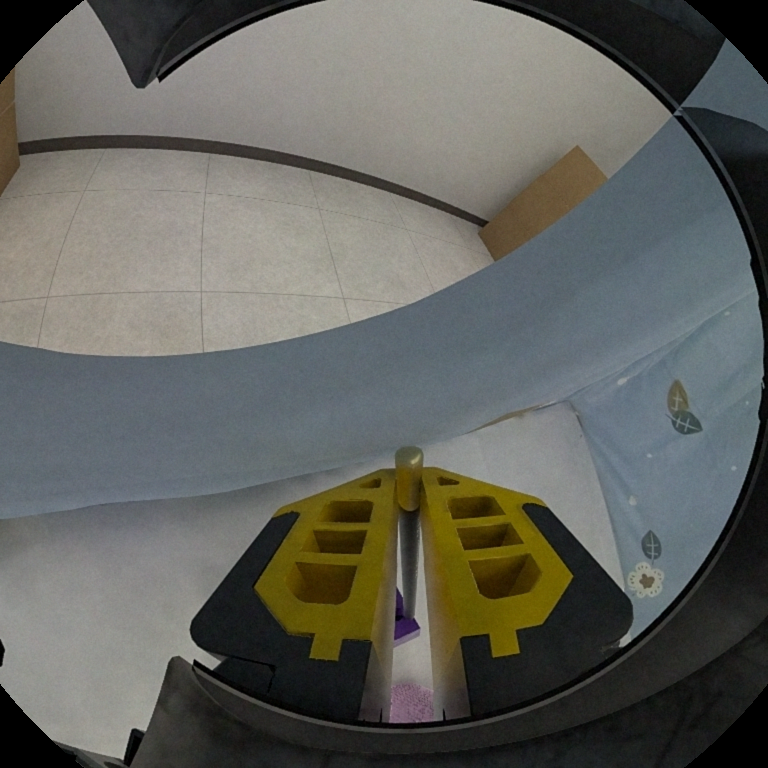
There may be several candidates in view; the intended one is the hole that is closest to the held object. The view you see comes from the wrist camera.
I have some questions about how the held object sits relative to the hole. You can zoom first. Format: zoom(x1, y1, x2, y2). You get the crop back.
zoom(350, 580, 450, 680)
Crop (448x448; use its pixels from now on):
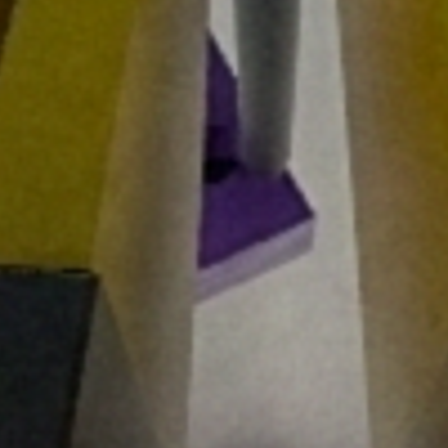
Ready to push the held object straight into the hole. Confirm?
No. Move the held object 8.4 mm left and 1.9 mm up in the image. Then guide it straight in.
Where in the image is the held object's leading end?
[266, 157]
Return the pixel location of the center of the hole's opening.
[210, 152]
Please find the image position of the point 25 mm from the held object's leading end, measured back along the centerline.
[267, 117]
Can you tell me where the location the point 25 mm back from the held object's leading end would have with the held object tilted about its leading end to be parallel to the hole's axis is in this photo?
[265, 122]
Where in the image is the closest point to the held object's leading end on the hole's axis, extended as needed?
[209, 147]
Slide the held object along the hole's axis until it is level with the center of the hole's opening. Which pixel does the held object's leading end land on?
[266, 162]
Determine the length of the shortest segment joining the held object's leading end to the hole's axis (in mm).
8.6
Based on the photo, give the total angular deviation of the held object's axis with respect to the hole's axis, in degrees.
2
